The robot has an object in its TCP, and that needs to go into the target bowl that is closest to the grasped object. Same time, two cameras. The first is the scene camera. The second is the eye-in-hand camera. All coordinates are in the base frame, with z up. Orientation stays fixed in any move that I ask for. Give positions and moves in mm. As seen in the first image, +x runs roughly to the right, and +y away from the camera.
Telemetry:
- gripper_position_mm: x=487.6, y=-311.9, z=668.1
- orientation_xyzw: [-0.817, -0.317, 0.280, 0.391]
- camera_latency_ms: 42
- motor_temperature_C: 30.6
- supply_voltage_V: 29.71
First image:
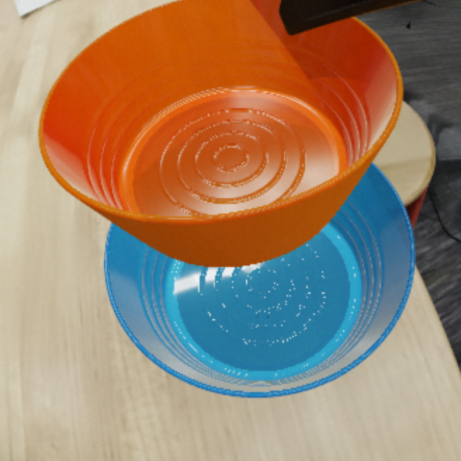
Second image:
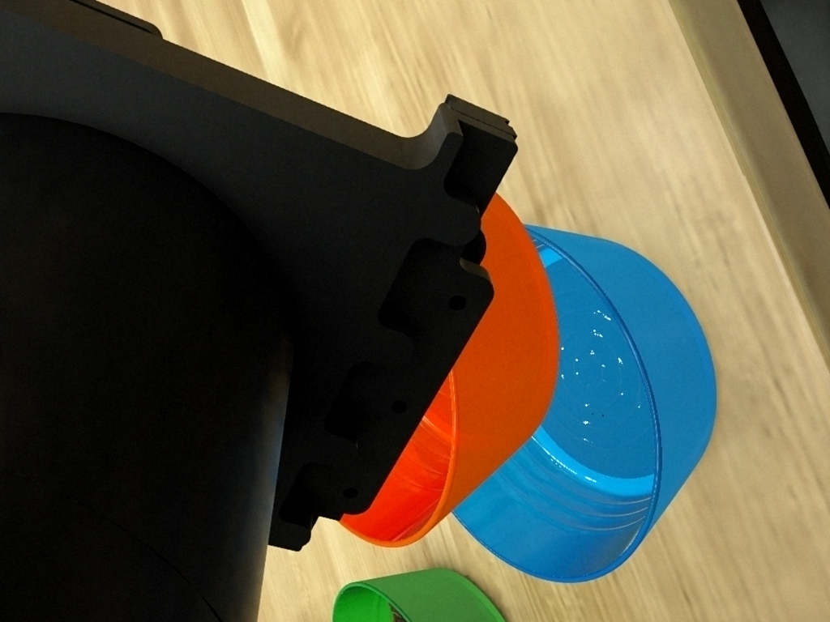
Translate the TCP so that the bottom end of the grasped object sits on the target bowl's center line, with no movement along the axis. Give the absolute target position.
x=498.0, y=-342.7, z=668.1
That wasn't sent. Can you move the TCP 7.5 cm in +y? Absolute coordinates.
x=487.6, y=-236.9, z=668.1
